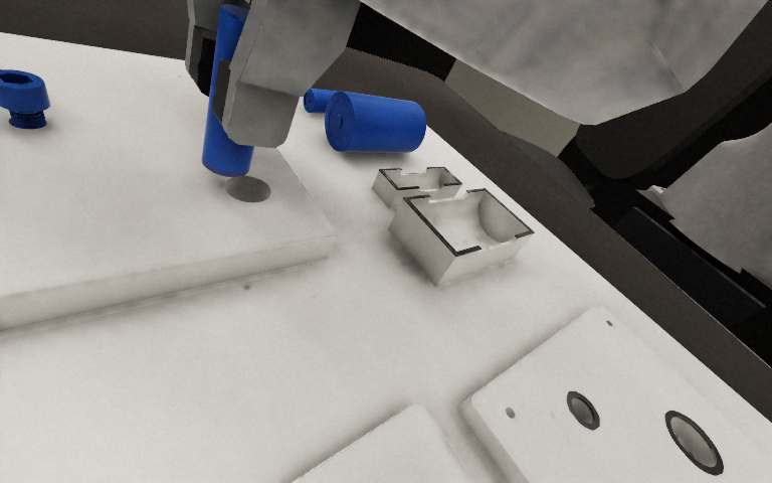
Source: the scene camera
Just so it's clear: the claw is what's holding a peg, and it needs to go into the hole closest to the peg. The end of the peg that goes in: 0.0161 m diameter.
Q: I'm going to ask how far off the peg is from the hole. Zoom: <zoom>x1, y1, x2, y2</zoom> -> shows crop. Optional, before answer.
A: <zoom>140, 120, 280, 260</zoom>
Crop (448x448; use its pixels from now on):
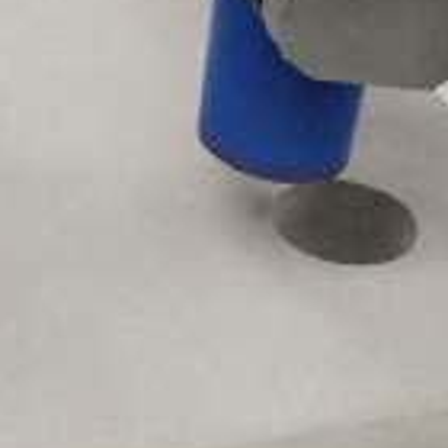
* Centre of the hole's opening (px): (346, 220)
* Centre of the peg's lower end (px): (275, 145)
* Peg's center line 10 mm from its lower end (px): (287, 67)
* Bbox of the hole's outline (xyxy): [271, 179, 416, 264]
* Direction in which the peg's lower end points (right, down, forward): [-0.40, 0.72, 0.56]
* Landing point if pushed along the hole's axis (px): (270, 202)
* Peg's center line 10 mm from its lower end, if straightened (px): (281, 67)
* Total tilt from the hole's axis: 4 degrees
